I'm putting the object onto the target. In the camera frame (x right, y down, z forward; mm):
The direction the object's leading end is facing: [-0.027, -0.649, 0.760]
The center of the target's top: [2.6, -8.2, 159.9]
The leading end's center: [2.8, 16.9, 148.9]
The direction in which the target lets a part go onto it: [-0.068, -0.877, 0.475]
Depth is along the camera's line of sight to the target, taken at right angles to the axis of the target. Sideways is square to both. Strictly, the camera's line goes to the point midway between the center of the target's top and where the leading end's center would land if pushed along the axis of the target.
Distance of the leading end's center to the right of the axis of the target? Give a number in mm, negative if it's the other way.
-1.7

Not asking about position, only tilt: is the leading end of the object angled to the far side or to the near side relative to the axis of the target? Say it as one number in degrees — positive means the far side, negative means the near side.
21

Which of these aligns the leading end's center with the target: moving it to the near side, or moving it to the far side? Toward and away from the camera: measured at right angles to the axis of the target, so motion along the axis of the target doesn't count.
near side

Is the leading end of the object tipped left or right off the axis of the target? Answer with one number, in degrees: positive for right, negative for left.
1
